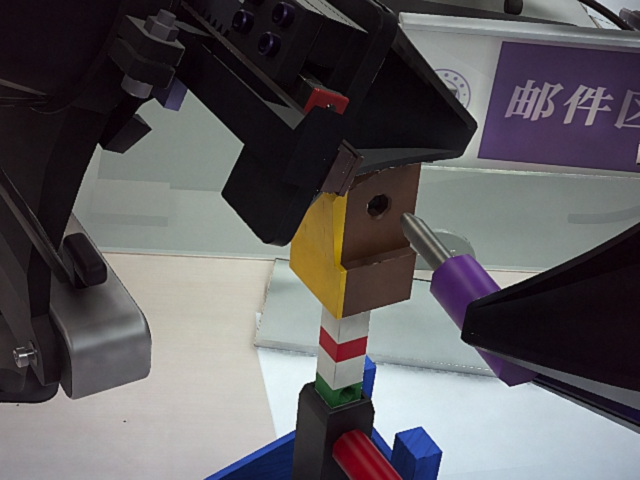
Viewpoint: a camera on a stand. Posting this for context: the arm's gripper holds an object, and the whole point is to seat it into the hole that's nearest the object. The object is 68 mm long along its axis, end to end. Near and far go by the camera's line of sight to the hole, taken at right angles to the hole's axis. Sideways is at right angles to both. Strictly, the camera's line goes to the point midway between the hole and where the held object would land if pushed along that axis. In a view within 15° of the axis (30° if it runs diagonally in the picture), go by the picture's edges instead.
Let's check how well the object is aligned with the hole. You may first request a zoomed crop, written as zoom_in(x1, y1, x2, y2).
zoom_in(350, 130, 500, 280)
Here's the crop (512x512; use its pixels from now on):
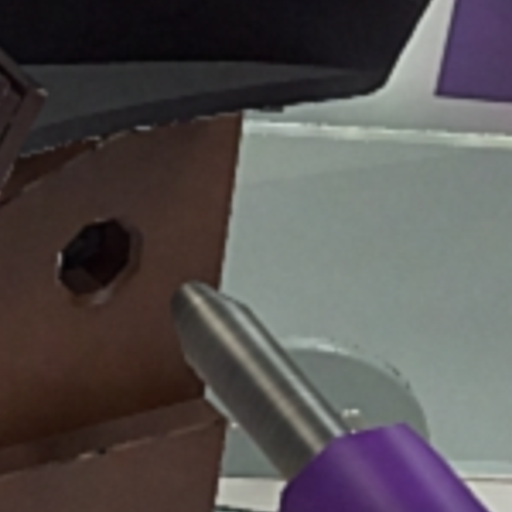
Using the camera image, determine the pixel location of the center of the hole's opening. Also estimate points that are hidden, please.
(99, 261)
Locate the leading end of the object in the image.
(187, 297)
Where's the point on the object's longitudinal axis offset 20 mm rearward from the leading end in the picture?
(296, 429)
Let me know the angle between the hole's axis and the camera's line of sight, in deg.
46°
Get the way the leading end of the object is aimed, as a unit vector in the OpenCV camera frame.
[-0.41, -0.57, 0.72]
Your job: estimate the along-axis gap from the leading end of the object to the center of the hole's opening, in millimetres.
11 mm
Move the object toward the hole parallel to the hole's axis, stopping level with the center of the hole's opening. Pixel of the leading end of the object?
(119, 234)
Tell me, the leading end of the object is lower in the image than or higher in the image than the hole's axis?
higher
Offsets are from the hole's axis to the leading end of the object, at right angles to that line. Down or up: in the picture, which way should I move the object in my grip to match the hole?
down
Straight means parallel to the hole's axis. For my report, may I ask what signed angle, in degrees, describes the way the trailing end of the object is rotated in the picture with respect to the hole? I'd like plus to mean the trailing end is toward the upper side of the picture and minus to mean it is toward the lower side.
-6°
